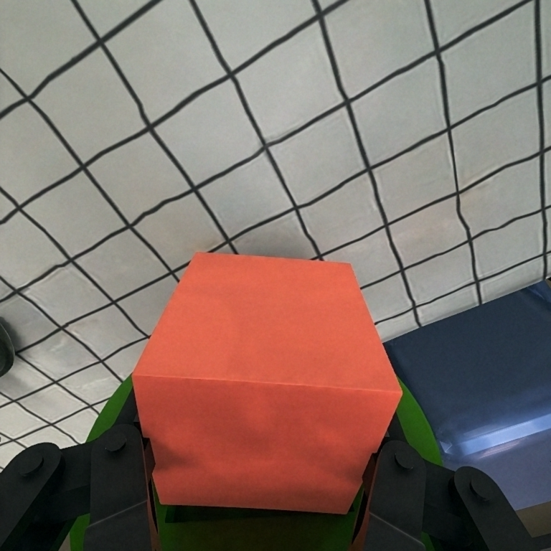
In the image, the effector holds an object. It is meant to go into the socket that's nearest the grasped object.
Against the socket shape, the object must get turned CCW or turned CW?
CCW

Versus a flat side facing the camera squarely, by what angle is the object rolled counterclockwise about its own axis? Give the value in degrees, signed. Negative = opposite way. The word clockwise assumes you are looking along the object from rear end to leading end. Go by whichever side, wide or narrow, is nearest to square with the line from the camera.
+1

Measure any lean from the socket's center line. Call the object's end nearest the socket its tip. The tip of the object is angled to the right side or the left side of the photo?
It is angled to the left side.

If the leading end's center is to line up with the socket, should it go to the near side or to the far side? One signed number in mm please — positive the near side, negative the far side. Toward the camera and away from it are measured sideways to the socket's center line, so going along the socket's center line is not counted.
-1

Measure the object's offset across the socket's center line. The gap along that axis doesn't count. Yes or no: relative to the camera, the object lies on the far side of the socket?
No

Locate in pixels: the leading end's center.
(260, 421)

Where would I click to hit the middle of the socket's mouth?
(263, 422)

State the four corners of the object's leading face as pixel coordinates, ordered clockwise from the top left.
(202, 360), (324, 368), (347, 515), (159, 505)

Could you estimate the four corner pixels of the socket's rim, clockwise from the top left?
(197, 364), (324, 360), (363, 511), (164, 523)

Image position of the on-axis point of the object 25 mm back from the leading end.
(263, 385)

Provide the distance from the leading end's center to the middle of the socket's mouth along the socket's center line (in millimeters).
2

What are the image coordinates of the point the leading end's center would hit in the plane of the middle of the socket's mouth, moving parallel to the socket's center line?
(260, 424)

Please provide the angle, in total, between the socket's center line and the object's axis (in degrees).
3
